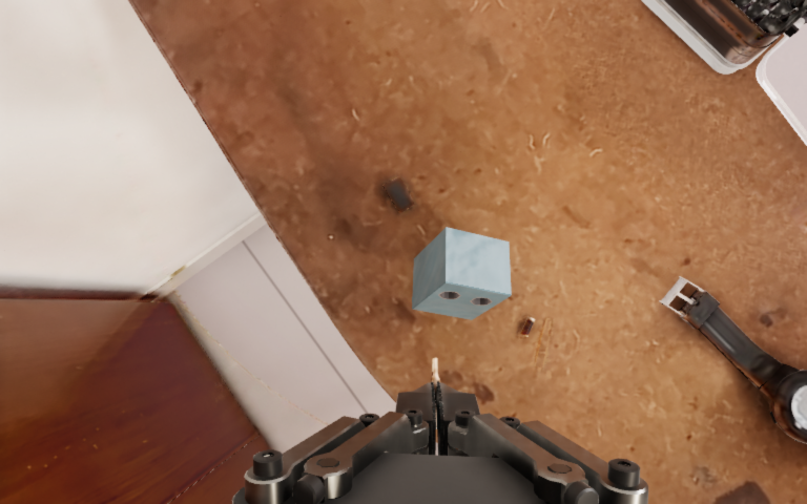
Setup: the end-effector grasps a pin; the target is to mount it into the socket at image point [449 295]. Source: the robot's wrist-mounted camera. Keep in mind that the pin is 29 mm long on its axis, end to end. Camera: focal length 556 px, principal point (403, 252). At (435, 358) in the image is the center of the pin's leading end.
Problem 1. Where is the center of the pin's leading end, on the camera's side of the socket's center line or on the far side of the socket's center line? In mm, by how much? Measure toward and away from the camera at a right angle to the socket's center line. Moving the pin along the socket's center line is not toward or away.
2 mm to the camera's side
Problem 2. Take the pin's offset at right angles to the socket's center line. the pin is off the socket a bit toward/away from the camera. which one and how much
toward, 2 mm
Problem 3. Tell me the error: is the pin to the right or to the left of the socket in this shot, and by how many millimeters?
To the left, 6 millimeters
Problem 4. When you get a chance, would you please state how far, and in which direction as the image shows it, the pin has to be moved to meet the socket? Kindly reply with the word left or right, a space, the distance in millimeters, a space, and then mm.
right 6 mm
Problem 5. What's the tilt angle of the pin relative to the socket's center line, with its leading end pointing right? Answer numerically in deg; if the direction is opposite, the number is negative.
-1
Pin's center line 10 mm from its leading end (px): (435, 381)
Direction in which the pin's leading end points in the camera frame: [0.03, -0.91, 0.42]
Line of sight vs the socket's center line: 68°
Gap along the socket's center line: 30 mm
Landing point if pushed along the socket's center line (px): (436, 293)
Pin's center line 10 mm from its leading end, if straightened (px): (434, 381)
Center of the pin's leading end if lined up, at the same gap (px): (449, 360)
